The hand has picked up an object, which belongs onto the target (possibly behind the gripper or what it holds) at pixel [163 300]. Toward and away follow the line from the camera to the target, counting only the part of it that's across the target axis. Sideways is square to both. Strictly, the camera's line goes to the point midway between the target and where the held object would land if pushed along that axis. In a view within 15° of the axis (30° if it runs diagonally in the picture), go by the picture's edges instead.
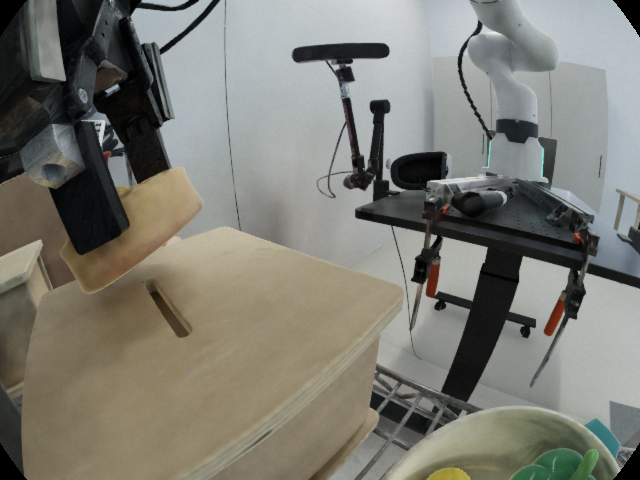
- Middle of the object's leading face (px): [143, 246]
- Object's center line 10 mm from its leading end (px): [132, 228]
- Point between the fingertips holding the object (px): [147, 226]
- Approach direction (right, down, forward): [0.04, 0.93, 0.37]
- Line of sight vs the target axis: 62 degrees
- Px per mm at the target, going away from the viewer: 1.1
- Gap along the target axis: 20.5 mm
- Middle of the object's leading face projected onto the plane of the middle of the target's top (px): [155, 284]
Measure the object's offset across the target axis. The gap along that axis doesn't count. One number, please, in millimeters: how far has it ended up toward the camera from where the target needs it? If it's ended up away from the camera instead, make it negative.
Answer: -18.1 mm
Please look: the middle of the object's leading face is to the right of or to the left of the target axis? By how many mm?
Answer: 1.1 mm left
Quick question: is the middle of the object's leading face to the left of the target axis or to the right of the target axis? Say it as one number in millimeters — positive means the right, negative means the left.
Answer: -1.1
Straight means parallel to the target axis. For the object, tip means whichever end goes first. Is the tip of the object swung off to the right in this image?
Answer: Yes.
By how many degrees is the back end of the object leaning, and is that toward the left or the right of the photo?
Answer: 19°, toward the left.
